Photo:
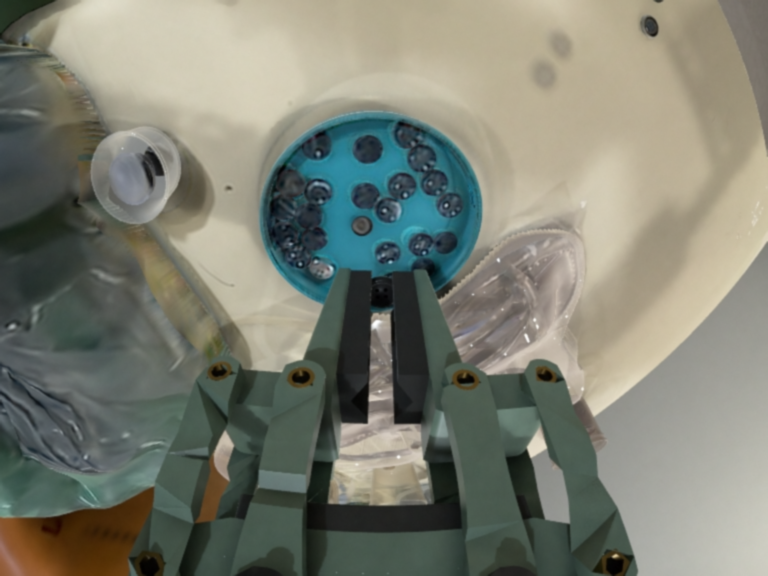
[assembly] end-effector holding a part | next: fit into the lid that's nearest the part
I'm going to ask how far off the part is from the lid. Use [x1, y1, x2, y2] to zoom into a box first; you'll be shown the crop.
[220, 30, 570, 380]
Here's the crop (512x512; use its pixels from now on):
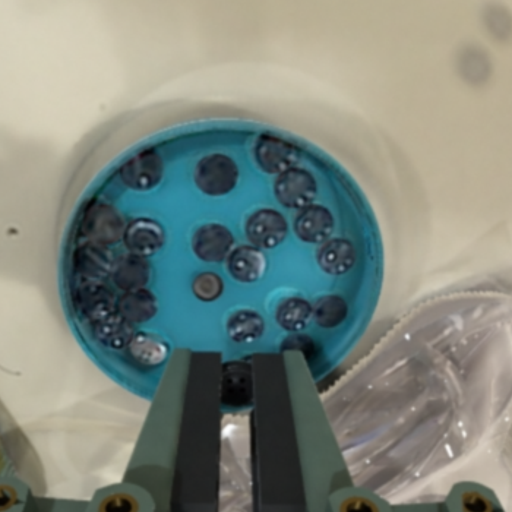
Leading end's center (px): [236, 379]
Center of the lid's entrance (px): [224, 290]
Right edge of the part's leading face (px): [262, 377]
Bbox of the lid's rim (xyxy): [62, 129, 378, 409]
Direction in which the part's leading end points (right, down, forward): [0.00, -0.56, 0.83]
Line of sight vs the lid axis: 29°
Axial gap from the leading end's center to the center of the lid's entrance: 35.4 mm
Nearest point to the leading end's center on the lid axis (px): [234, 359]
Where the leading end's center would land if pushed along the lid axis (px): [225, 308]
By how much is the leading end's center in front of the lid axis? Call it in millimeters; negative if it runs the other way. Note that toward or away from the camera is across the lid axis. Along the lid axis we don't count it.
-6.6
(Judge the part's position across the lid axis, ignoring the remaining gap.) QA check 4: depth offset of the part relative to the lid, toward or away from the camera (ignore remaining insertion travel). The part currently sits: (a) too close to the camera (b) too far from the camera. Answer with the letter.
b
